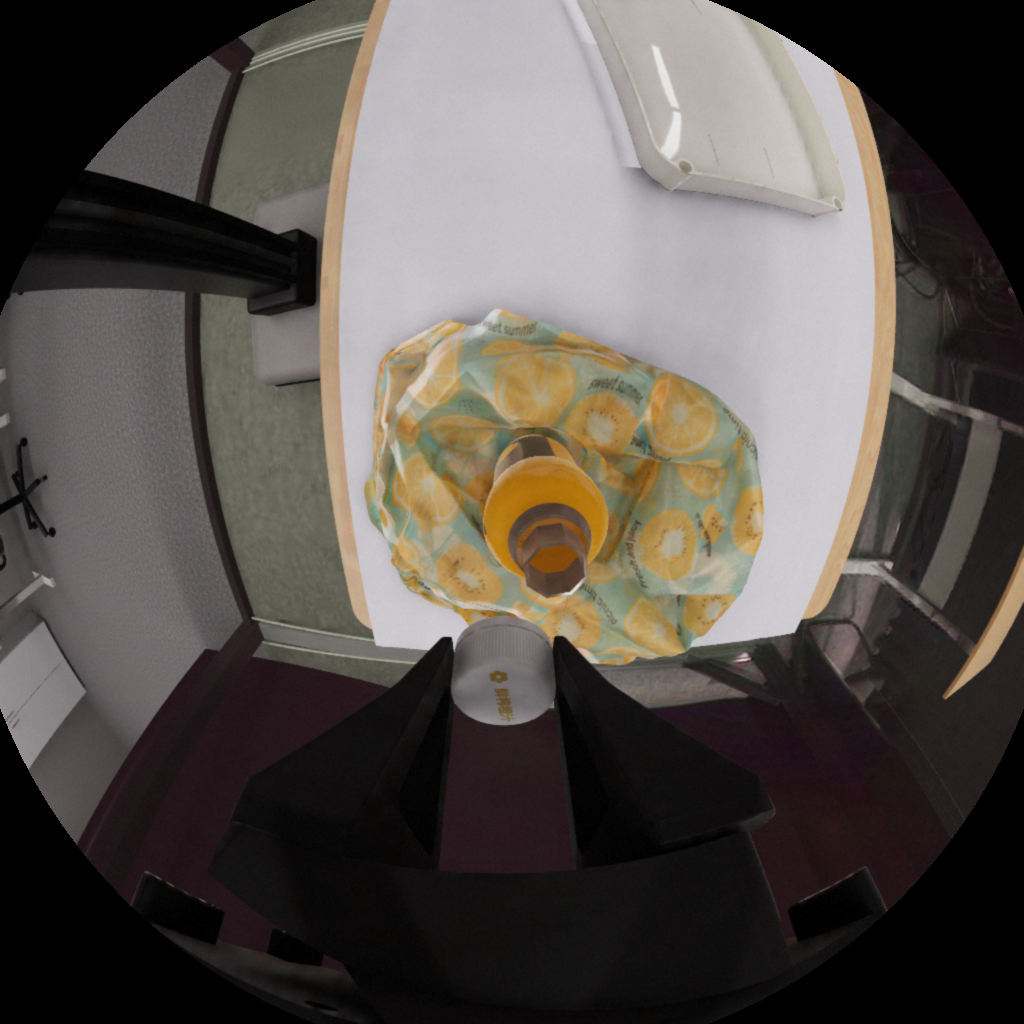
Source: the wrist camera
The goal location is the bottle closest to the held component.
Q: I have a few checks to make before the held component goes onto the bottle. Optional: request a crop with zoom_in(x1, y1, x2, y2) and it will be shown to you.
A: zoom_in(370, 450, 670, 750)
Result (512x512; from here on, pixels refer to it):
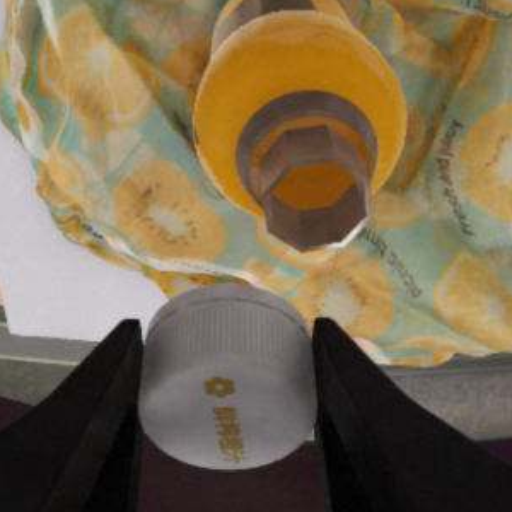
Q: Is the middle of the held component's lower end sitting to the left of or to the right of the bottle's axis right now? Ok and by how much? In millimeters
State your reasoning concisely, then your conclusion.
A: Leading end at x=228, y=345, bottle at x=318, y=206
Gap along the axis ≈ 32.1 mm
Pushed straight on, it lands at x=229, y=247
Its miss has a component of 92.6 px to the left
Scale that way ≈ 4.46 px/mm
Offset = 92.6 / 4.46 = 20.8 mm
So: 20.8 mm left
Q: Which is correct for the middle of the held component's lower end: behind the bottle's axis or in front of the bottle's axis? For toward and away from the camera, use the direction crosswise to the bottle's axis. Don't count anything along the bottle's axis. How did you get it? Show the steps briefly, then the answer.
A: Leading end at x=228, y=345, bottle at x=318, y=206
Gap along the axis ≈ 32.1 mm
Pushed straight on, it lands at x=229, y=247
Its miss has a component of 33.0 px away from the viewer
Scale that way ≈ 3.68 px/mm
Offset = 33.0 / 3.68 = 9.0 mm
So: behind
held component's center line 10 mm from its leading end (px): x=228, y=384
